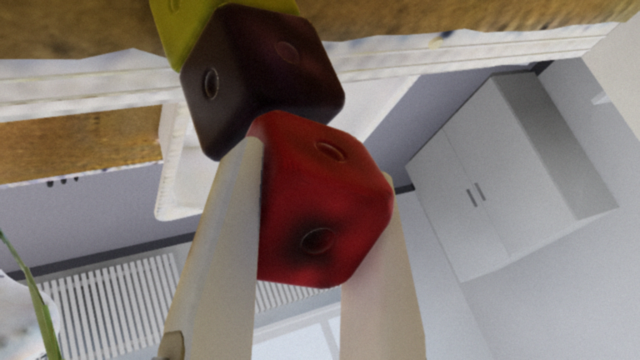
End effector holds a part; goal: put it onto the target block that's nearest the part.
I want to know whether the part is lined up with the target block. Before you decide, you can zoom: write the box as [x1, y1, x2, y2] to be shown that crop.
[100, 0, 400, 300]
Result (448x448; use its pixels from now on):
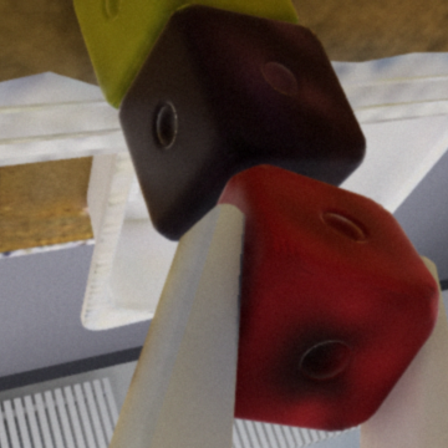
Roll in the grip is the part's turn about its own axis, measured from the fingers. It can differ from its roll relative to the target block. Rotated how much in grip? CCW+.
-1.6°
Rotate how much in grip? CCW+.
+1.6°
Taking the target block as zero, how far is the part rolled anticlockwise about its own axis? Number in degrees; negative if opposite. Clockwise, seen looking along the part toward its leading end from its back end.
-2.2
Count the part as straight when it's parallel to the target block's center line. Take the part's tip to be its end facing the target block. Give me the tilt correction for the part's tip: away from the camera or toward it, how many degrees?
Toward the camera, 28.5°
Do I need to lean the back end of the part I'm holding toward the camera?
No.
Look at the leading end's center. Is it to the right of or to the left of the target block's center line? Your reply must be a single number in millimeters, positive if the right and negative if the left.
-0.6
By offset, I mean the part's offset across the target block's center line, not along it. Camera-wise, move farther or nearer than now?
Farther
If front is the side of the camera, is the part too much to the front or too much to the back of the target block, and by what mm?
Too much to the front, 4.0 mm.
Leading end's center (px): [280, 245]
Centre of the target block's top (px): [266, 202]
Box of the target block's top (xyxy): [159, 147, 374, 246]
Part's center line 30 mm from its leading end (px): [322, 350]
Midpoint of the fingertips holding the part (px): [312, 246]
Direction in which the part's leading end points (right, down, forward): [-0.28, -0.59, 0.75]
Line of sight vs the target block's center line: 62.9°
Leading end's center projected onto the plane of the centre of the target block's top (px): [260, 194]
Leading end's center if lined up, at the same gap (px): [285, 252]
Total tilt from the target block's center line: 28.5°
